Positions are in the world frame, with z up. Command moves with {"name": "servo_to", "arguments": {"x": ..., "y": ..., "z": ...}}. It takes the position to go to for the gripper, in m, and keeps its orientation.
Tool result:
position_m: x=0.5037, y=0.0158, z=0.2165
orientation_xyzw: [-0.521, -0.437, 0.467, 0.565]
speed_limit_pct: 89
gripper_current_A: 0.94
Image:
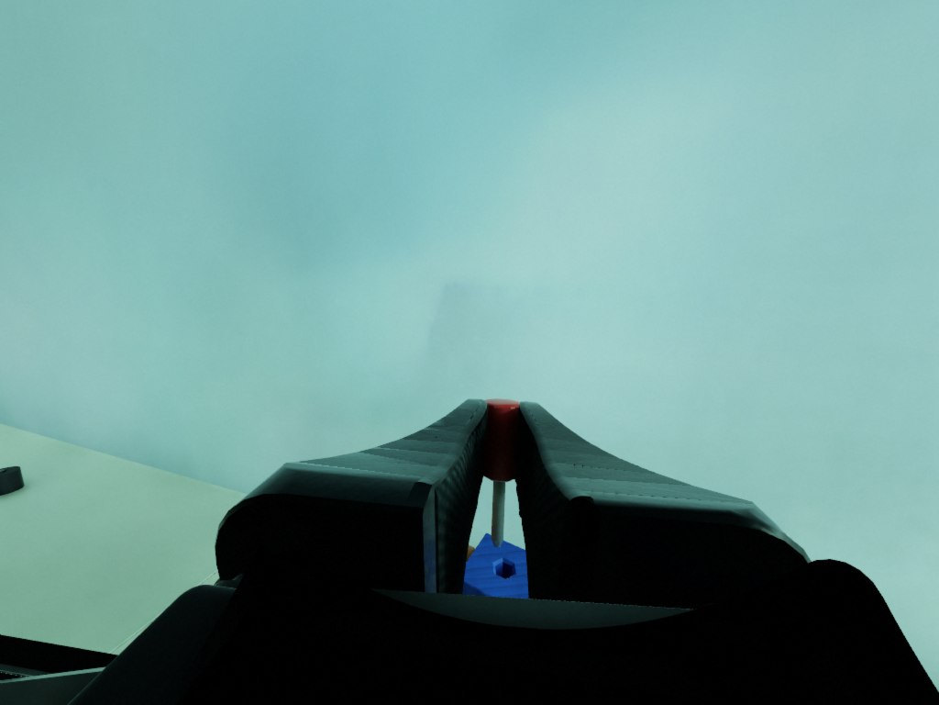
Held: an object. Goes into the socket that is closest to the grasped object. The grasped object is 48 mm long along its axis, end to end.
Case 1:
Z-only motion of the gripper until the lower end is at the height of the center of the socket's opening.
{"name": "servo_to", "arguments": {"x": 0.5037, "y": 0.0158, "z": 0.2101}}
